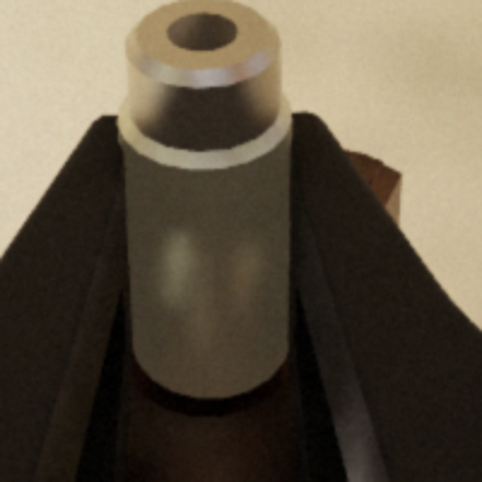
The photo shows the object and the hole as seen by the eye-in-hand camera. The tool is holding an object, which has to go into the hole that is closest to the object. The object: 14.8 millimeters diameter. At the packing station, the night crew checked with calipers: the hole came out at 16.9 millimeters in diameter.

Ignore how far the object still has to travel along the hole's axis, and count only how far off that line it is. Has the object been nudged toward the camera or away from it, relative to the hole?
Toward it
